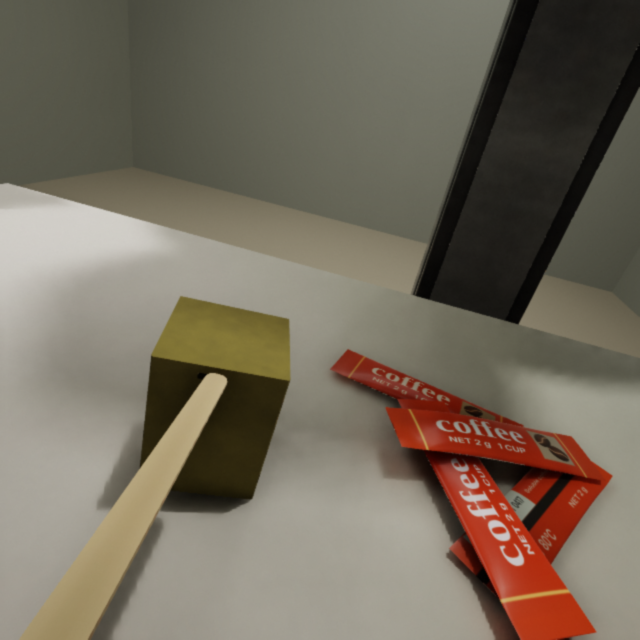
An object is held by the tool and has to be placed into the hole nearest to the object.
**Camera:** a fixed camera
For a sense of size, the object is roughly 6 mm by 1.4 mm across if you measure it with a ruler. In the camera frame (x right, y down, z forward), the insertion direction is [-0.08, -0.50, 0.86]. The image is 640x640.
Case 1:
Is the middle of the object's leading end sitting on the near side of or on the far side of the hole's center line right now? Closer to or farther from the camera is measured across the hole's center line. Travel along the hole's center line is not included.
near side

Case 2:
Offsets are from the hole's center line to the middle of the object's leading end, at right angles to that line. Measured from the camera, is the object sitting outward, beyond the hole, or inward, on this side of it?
Inward

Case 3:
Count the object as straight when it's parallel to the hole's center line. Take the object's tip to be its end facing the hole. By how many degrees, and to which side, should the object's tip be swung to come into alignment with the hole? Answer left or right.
8 degrees, left

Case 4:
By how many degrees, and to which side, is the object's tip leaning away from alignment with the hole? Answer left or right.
8 degrees, right

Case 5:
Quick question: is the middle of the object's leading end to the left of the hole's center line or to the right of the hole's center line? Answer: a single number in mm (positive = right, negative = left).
2.3

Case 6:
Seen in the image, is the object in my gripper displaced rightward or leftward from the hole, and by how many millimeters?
Rightward, 2.3 mm

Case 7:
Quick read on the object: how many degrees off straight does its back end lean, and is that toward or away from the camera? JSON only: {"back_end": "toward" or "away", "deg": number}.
{"back_end": "toward", "deg": 16}

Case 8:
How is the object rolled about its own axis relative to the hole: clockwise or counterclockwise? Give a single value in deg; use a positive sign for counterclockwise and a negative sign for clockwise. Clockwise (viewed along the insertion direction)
-4

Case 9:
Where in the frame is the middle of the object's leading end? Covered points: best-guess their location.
(218, 376)

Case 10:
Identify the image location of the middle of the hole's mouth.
(209, 377)

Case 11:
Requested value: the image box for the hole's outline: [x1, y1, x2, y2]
[196, 372, 222, 382]

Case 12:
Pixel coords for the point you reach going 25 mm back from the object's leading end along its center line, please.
(191, 420)

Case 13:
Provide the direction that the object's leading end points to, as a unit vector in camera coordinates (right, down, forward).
[-0.02, -0.23, 0.97]

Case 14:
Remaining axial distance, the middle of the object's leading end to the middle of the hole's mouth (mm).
2.2 mm

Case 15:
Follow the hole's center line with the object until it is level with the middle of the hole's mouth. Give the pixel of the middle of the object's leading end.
(219, 371)

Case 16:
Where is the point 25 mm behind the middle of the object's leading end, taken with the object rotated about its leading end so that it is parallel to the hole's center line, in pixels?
(202, 448)

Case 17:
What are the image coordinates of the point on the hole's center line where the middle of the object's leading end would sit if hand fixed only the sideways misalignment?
(208, 382)
